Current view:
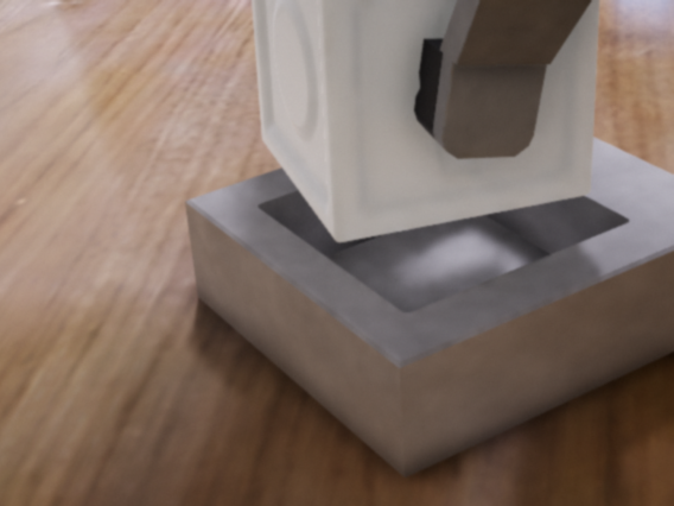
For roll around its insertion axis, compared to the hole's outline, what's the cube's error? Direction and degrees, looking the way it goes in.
Clockwise 15°

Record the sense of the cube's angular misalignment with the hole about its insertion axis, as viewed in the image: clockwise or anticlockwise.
clockwise

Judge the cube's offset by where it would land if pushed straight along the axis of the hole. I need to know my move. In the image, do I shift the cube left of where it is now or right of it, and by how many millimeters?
Right of it, 3.9 mm

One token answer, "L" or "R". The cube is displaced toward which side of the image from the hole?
L

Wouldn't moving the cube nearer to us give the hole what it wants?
Yes

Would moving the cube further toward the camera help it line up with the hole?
Yes

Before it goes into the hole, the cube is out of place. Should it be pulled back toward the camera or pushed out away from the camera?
Pulled back

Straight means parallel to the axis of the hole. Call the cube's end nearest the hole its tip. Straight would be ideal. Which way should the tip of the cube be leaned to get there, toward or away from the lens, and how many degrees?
Away from the lens, 2°

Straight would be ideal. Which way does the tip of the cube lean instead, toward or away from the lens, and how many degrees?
Toward the lens, 2°

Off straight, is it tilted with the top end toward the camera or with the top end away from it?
Top away
